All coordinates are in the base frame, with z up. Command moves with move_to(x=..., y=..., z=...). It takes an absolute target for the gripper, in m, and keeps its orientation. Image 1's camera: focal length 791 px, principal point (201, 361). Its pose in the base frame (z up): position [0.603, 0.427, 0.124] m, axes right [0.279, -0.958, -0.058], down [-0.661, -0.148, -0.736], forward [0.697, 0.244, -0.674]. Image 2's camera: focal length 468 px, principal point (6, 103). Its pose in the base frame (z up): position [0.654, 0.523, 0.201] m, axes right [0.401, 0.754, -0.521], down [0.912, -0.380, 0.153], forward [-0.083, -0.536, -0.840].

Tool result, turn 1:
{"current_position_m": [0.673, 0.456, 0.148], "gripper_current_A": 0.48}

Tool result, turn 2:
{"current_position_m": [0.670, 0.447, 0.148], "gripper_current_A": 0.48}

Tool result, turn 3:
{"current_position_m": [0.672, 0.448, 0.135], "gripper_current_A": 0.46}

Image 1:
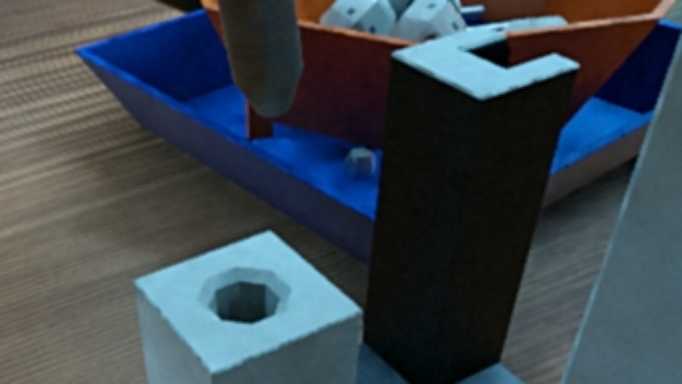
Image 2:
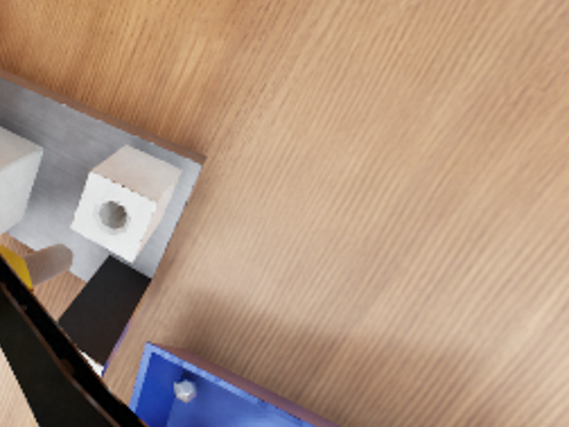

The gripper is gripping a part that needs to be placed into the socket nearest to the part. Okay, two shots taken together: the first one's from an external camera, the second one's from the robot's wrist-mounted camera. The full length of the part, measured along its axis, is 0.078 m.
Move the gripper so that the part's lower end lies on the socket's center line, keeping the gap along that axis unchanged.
move_to(x=0.672, y=0.452, z=0.135)
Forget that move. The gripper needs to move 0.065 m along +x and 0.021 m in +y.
move_to(x=0.737, y=0.469, z=0.135)
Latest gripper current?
0.46 A
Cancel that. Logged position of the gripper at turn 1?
[0.673, 0.456, 0.148]
